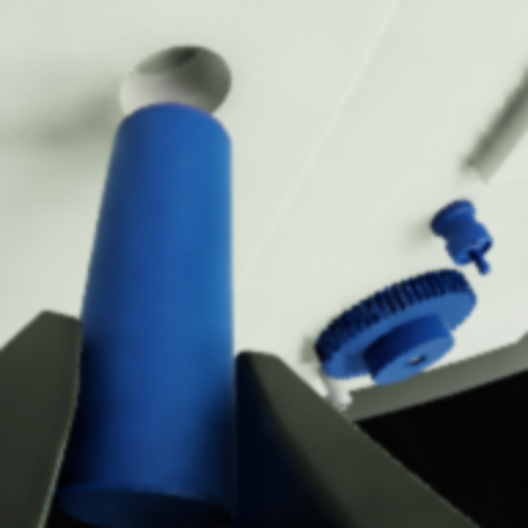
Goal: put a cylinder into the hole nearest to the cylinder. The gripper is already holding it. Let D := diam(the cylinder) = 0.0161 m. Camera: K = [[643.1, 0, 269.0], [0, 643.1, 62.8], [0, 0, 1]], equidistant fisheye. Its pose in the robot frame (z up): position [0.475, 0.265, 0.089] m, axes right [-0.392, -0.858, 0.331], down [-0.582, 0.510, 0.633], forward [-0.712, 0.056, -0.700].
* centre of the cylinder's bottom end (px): (173, 146)
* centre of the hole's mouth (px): (176, 91)
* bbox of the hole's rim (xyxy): [121, 46, 230, 131]
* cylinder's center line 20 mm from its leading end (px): (161, 264)
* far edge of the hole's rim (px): (188, 127)
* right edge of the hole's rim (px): (230, 73)
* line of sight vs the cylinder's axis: 42°
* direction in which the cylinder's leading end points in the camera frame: [-0.05, -0.57, 0.82]
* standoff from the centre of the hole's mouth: 11 mm
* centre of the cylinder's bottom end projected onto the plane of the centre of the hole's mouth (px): (155, 91)
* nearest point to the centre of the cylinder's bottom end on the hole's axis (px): (195, 145)
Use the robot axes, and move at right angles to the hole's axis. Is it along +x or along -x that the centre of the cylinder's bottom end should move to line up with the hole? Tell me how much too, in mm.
2 mm -x
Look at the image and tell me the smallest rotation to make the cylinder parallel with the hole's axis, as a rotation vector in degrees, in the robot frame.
[12, -14, 0]
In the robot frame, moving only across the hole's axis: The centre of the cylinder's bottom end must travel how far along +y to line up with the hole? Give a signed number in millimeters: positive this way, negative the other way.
-2
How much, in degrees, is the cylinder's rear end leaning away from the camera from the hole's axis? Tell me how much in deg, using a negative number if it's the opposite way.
-10
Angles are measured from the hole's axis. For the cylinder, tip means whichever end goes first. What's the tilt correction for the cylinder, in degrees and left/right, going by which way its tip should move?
16° left
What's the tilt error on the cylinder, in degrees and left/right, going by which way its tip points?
16° right
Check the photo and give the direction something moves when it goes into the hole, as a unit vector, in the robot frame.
[0.00, 0.00, -1.00]
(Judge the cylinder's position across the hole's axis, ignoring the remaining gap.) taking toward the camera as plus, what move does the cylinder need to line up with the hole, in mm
-1 mm
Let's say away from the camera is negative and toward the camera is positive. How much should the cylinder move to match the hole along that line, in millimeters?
-1 mm
